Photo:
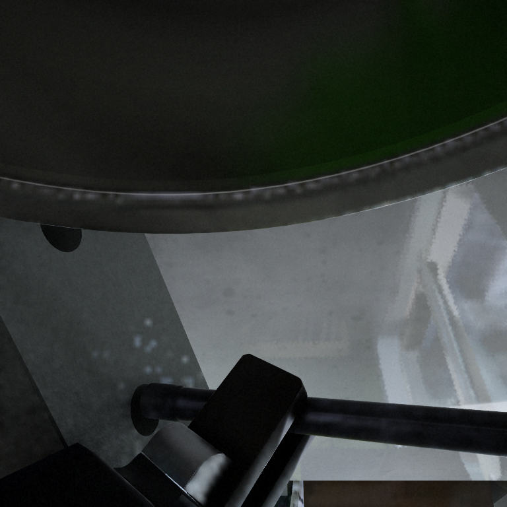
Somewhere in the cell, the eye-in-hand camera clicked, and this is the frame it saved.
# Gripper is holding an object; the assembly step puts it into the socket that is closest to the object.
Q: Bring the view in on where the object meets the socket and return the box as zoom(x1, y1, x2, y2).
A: zoom(80, 340, 220, 480)
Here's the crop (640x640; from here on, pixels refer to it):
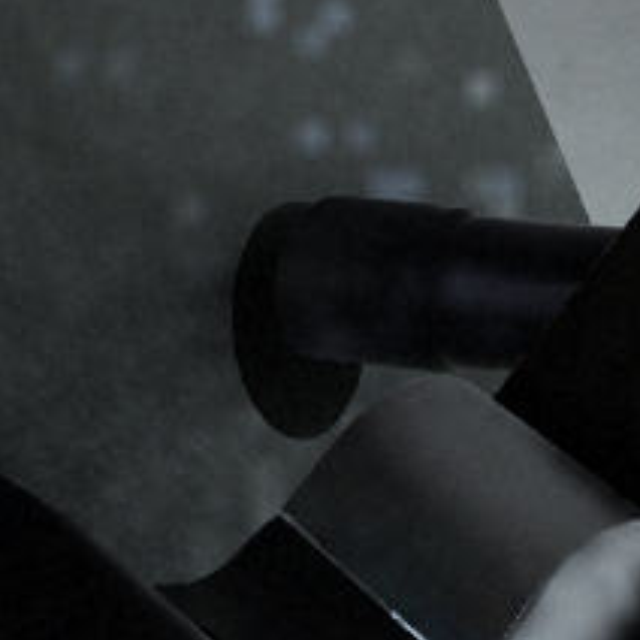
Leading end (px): (319, 274)
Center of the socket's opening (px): (302, 317)
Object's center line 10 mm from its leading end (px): (442, 287)
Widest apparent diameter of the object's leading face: 163 px
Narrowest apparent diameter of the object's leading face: 87 px
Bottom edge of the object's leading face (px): (312, 355)
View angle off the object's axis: 55 degrees
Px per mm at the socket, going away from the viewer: 8.6
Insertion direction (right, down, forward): [-0.92, 0.26, 0.30]
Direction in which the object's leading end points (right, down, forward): [-0.93, 0.04, 0.37]
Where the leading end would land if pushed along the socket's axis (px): (285, 280)
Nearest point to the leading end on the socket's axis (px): (336, 311)

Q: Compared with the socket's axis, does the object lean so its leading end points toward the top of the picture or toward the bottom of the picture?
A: Up

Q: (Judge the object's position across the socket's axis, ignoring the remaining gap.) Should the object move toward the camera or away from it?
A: away

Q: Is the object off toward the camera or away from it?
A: toward

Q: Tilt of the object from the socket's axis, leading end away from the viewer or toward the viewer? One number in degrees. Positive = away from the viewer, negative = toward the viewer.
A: 1
